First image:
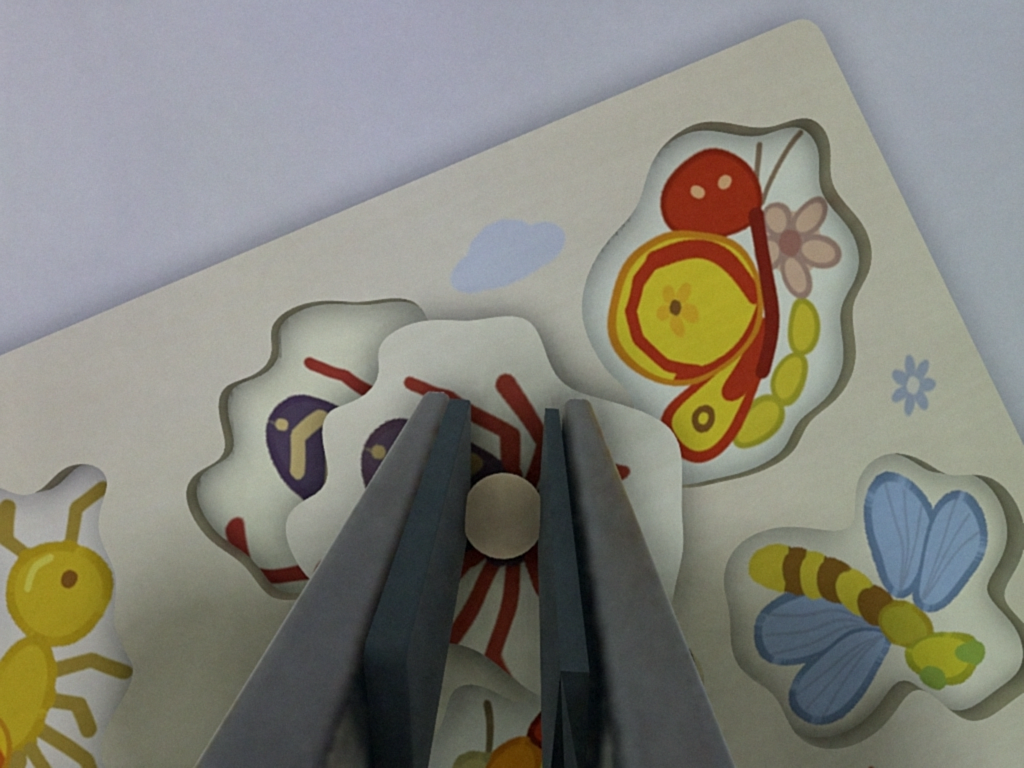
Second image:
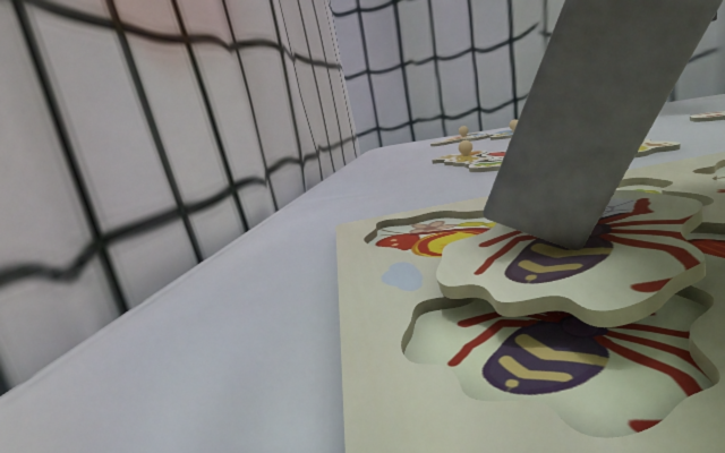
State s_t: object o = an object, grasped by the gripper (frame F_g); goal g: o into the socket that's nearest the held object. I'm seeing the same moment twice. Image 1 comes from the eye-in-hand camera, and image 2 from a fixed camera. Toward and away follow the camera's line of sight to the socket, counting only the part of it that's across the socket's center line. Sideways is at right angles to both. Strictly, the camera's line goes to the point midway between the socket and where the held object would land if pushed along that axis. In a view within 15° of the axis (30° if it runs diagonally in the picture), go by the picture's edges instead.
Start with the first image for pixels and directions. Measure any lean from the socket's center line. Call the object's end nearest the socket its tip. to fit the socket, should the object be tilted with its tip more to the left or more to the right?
left
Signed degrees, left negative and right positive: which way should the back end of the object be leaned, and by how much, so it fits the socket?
+4°
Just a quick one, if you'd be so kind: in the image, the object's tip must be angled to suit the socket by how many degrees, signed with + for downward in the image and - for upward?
-6°
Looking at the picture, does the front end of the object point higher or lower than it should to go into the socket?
lower
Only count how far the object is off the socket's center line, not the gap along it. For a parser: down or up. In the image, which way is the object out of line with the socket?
down
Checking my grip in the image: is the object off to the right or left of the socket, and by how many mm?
Right, 19.9 mm
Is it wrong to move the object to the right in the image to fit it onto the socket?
Yes
